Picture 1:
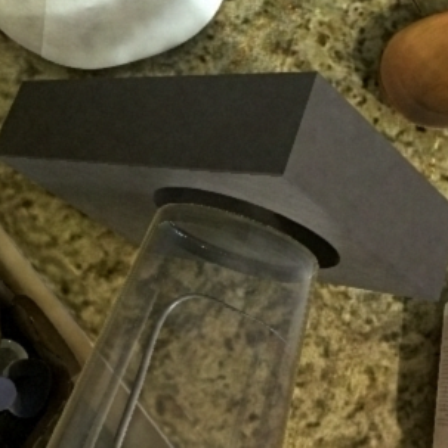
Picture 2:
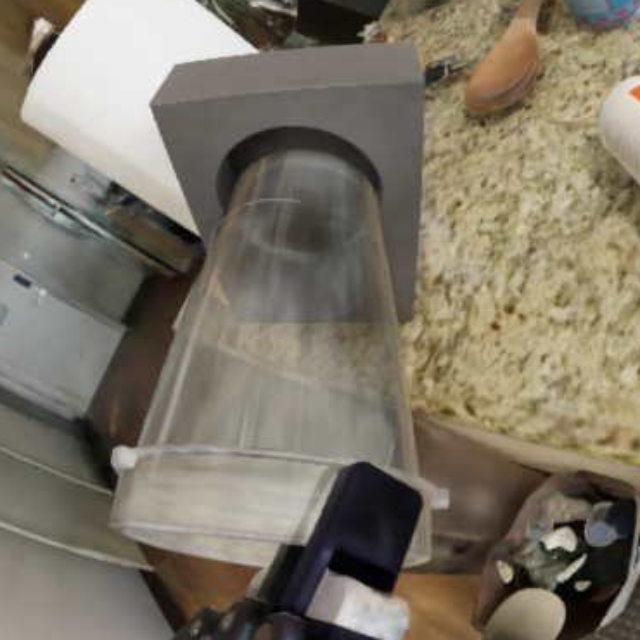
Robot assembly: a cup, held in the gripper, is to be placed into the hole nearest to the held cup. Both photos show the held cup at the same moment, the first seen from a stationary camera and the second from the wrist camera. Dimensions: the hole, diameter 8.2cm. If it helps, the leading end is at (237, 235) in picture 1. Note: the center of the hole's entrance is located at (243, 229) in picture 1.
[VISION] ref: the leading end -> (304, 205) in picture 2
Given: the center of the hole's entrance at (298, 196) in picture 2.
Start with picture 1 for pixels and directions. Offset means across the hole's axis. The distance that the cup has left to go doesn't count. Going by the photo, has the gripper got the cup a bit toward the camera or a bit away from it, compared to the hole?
A bit away from the camera, 4.8 mm.
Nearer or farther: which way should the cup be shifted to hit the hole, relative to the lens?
Nearer
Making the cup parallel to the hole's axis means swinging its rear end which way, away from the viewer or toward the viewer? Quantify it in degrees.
0°
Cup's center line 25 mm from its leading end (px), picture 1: (219, 291)
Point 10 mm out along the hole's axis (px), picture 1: (236, 251)
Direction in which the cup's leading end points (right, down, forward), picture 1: [0.34, -0.88, 0.34]
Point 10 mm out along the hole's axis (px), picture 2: (296, 210)
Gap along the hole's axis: 2.1 mm
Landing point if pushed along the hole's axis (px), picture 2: (304, 202)
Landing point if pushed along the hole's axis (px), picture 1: (239, 230)
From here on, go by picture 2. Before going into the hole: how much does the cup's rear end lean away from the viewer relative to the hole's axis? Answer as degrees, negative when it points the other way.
0
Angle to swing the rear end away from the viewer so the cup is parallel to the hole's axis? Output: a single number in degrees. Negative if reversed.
0
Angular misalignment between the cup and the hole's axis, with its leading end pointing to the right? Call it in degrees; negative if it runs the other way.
-1
